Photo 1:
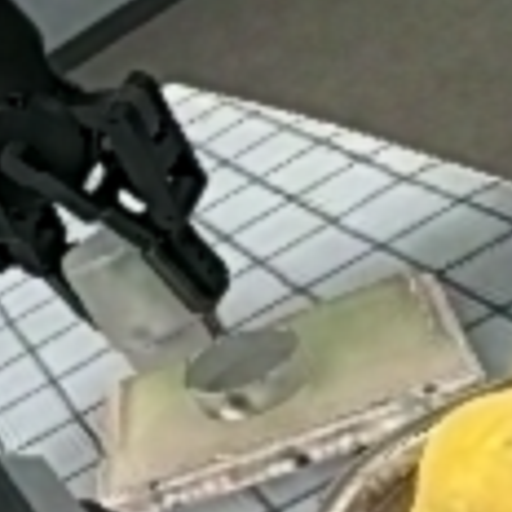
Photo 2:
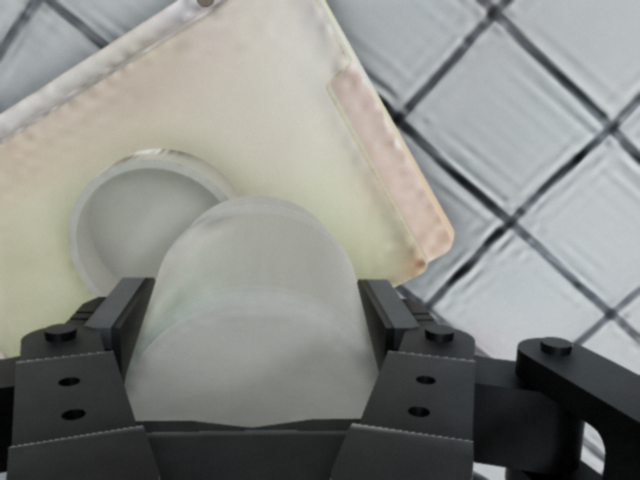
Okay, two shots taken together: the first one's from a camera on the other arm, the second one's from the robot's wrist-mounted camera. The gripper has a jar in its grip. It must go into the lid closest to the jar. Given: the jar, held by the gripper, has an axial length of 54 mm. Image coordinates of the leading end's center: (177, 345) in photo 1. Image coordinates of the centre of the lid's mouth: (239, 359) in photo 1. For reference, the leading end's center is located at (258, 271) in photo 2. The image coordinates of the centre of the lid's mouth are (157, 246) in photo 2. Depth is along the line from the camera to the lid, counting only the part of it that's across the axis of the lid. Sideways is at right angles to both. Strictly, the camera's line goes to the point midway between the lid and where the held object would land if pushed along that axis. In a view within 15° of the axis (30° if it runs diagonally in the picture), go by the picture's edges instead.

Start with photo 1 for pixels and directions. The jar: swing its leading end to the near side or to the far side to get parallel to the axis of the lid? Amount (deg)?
6° to the far side

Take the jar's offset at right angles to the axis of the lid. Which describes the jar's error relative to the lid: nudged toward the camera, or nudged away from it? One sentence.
It's nudged away from the camera.

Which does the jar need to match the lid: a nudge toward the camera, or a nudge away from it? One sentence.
It needs a nudge toward the camera.
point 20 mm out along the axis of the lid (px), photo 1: (214, 320)
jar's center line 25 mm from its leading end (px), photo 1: (146, 295)
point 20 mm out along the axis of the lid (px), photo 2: (137, 277)
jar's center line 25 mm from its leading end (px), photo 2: (256, 324)
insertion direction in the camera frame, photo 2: [-0.01, -0.36, 0.93]
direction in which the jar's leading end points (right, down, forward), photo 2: [-0.07, -0.43, 0.90]
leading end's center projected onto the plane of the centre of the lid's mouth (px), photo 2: (260, 260)
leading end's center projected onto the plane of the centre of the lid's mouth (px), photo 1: (186, 359)

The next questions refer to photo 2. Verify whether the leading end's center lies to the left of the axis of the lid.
no
